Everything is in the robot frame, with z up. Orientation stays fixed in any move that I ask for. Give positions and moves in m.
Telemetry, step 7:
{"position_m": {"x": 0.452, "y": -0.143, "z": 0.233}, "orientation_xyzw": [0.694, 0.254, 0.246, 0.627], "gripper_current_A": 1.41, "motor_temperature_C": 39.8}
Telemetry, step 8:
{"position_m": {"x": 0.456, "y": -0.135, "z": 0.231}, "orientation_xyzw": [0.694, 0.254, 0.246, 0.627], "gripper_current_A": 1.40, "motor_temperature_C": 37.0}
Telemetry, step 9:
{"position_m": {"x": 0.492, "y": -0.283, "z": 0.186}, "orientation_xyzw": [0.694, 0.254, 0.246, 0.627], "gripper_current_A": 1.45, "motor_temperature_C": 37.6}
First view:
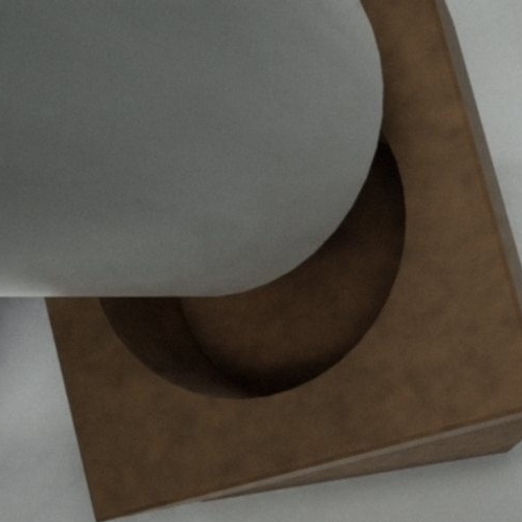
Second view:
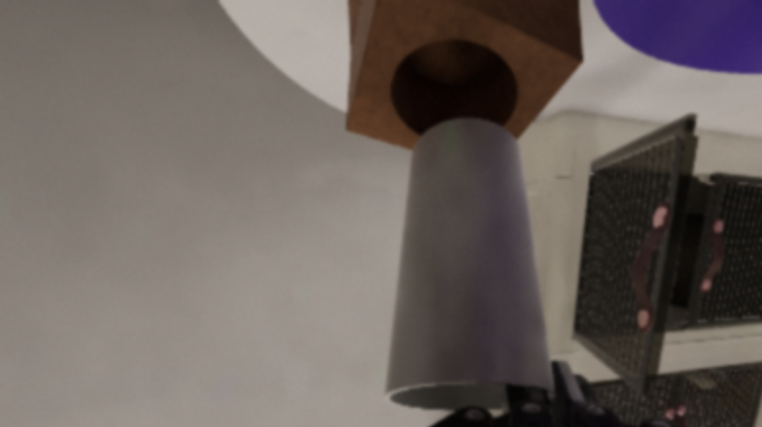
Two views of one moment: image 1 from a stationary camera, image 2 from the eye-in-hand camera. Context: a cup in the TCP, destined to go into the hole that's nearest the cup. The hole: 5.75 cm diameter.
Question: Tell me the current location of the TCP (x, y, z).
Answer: {"x": 0.492, "y": -0.283, "z": 0.186}
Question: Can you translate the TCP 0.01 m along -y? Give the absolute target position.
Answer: {"x": 0.492, "y": -0.293, "z": 0.186}
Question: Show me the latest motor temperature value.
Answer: 37.6 C
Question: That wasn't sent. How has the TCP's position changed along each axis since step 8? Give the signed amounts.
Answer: {"x": 0.036, "y": -0.148, "z": -0.045}
